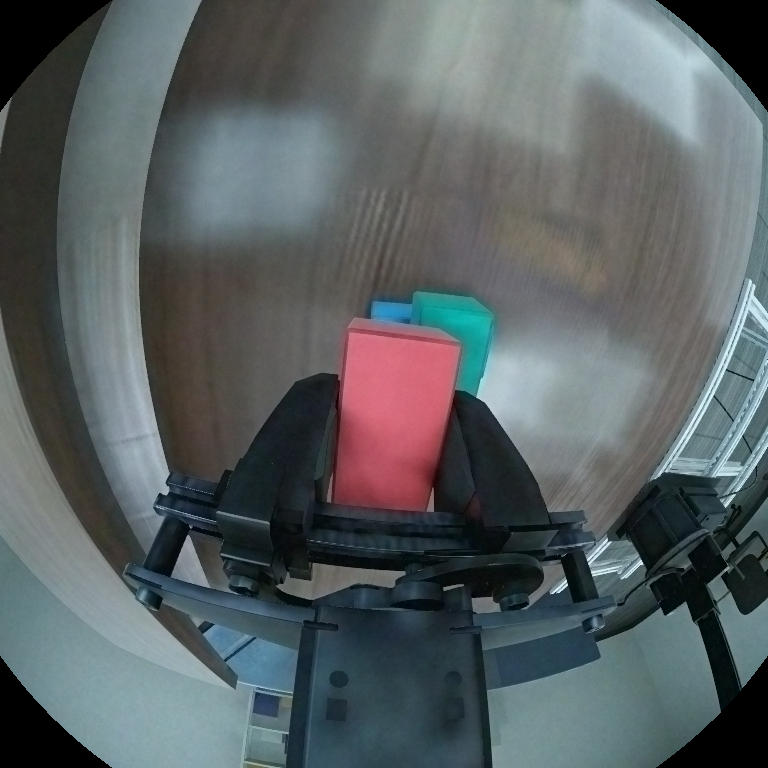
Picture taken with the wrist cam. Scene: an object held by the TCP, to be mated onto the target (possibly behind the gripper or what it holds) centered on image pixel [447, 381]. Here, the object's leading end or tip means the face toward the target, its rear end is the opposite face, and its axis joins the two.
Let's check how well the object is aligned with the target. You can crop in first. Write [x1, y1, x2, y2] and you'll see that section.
[210, 150, 560, 500]
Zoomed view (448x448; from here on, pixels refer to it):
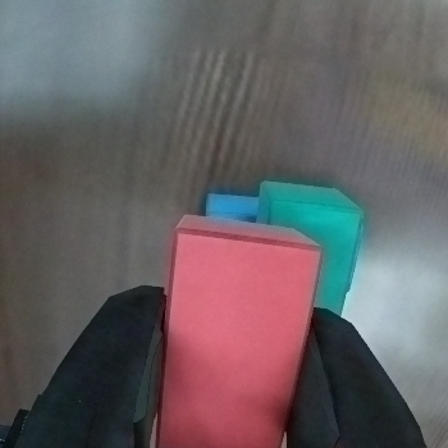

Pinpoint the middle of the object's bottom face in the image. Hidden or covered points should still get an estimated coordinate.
(224,332)

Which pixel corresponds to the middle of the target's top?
(304,296)

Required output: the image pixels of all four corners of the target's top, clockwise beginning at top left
(270,199), (366,210), (327,373), (247,371)

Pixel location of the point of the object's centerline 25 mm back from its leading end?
(228,374)

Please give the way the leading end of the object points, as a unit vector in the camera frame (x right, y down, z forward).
[-0.03, -0.29, 0.96]

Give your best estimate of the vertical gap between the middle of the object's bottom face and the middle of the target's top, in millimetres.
20.2 mm

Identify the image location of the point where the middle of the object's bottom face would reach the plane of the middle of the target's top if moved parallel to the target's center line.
(222,297)

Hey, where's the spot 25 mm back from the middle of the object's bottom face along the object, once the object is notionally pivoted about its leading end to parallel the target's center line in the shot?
(227,393)

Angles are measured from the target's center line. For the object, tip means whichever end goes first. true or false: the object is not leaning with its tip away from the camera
false

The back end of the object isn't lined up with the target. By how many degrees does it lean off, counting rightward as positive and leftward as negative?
+3°

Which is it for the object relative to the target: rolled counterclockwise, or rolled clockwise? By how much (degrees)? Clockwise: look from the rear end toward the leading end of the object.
Clockwise, 3°

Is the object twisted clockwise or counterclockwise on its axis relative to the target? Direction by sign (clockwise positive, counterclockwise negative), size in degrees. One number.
3
